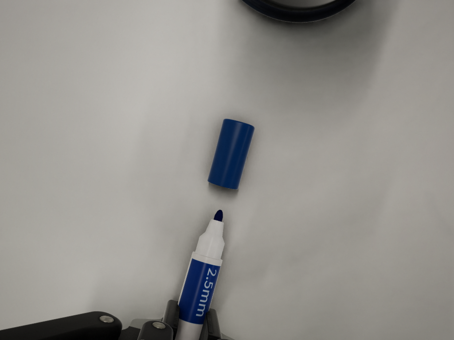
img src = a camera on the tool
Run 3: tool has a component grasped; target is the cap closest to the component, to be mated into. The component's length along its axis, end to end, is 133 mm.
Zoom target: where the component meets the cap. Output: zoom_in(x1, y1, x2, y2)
zoom_in(160, 160, 290, 290)
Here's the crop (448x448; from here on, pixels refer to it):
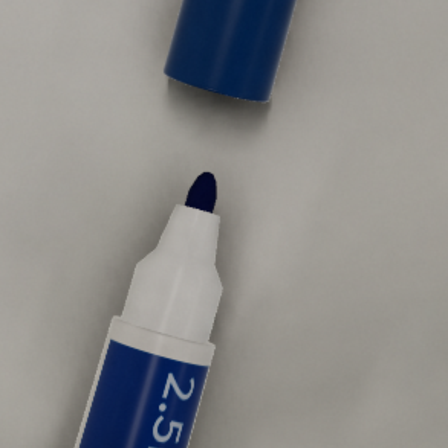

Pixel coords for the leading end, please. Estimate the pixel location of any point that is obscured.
[209, 171]

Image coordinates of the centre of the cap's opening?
[215, 87]

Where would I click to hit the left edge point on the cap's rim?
[170, 75]

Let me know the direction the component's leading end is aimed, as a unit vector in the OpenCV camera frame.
[0.27, -0.94, 0.20]

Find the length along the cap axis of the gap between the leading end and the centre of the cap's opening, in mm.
12.9

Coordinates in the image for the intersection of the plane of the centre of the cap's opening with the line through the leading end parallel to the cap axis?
[231, 89]

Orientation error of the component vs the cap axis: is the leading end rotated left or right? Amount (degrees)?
1 degree right

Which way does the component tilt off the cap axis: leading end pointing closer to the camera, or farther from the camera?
Farther

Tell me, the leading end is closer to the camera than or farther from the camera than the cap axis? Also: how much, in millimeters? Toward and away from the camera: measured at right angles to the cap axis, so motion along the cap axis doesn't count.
Hard to tell from this view: probably between 0.0 mm and 11.0 mm farther. A closer look or another angle would help.

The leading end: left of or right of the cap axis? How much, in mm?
2.3 mm right

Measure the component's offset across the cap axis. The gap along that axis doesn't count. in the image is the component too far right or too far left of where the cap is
too far right
